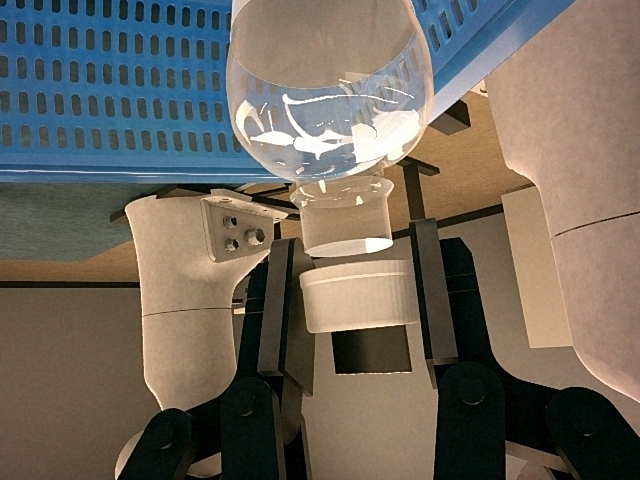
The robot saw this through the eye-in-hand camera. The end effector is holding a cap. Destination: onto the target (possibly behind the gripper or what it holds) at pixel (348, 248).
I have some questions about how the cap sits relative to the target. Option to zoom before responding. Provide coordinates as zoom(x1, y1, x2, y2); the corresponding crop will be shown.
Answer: zoom(280, 200, 450, 370)
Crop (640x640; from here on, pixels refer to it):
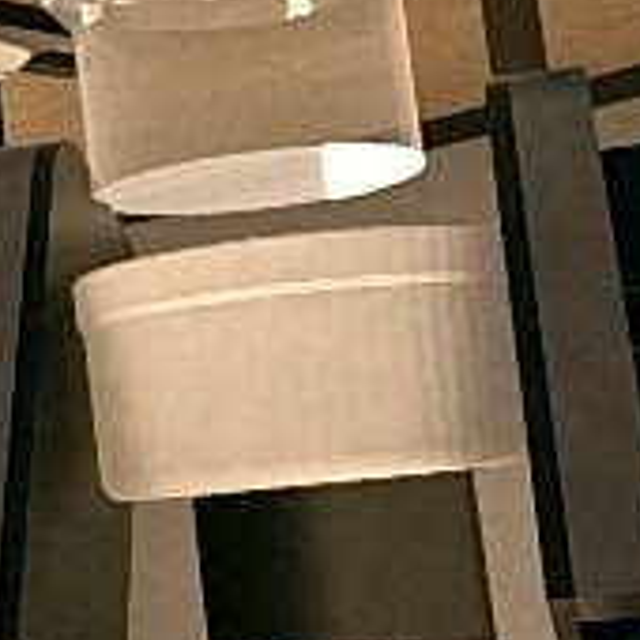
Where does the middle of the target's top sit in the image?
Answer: (256, 183)
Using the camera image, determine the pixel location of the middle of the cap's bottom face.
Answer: (291, 263)
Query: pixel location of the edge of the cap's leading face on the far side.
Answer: (292, 287)
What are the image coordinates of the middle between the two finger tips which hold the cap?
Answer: (298, 248)
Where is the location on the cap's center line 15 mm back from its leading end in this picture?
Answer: (316, 482)
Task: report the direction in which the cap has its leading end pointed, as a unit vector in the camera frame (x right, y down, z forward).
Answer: [-0.10, -0.98, 0.19]
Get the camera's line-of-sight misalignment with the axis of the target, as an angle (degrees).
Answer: 80 deg
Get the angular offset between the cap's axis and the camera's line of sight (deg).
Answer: 83 deg
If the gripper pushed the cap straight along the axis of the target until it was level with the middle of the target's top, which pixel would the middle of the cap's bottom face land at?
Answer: (278, 161)
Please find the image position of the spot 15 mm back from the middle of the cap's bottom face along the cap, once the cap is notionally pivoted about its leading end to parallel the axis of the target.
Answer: (318, 482)
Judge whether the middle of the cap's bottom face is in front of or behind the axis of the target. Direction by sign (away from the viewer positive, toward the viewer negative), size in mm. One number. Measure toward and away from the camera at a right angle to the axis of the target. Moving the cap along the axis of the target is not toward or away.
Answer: -7.8
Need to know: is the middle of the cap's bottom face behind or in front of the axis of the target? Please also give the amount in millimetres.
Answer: In front, 7.8 mm
